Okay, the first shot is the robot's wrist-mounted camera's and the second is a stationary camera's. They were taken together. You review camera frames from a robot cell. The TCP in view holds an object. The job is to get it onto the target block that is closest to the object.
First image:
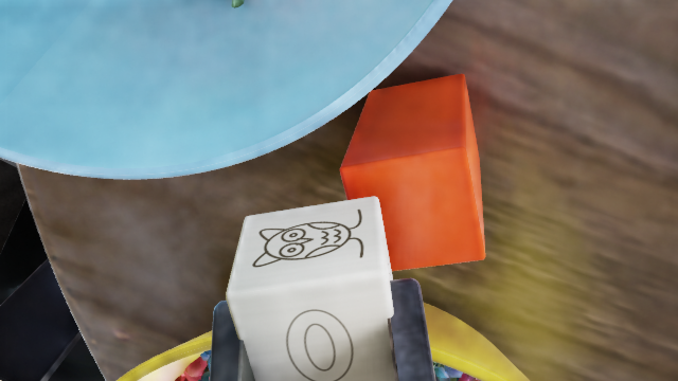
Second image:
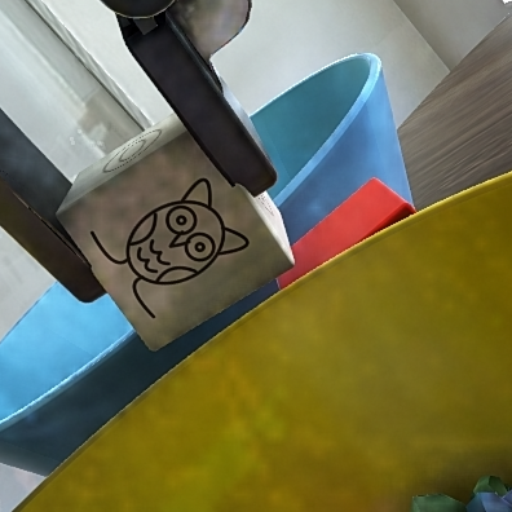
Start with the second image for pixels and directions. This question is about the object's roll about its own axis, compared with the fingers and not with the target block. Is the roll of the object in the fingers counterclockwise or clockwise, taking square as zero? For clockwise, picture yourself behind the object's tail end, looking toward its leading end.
Counterclockwise
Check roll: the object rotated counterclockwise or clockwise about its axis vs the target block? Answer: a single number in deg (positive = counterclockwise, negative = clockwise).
-4
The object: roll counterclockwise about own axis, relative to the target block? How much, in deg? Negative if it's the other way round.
-4
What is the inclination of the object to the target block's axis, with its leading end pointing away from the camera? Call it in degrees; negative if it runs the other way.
5
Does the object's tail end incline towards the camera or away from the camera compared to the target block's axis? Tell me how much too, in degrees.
5 deg towards
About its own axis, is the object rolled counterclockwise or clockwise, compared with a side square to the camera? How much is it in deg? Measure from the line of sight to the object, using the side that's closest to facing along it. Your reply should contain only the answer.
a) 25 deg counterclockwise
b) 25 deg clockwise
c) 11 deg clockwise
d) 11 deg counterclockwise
c
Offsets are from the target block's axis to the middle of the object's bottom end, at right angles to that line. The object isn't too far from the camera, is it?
No, it isn't.
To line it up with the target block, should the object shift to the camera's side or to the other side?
the other side
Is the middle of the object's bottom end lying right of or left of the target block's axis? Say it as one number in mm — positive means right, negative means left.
-21.2
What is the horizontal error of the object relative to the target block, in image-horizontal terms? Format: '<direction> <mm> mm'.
left 21.2 mm
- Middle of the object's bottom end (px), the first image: (323, 261)
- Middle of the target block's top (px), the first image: (413, 215)
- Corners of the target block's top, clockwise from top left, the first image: (337, 168), (466, 147), (486, 261), (365, 276)
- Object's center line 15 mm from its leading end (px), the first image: (321, 301)
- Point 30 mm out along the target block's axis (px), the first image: (403, 288)
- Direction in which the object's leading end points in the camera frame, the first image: [0.00, -0.46, 0.89]
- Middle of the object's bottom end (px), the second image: (222, 279)
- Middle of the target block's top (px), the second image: (332, 235)
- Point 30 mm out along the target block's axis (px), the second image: (229, 118)
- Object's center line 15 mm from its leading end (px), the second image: (178, 216)
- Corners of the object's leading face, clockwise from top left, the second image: (160, 290), (282, 215), (297, 267), (151, 355)
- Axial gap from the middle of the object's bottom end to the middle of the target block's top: 8.4 mm
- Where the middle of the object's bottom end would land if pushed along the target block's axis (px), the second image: (251, 311)
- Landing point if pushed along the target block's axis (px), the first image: (329, 242)
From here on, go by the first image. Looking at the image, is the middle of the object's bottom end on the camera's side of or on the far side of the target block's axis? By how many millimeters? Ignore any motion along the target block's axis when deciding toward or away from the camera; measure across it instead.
12.4 mm to the far side
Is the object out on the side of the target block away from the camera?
Yes
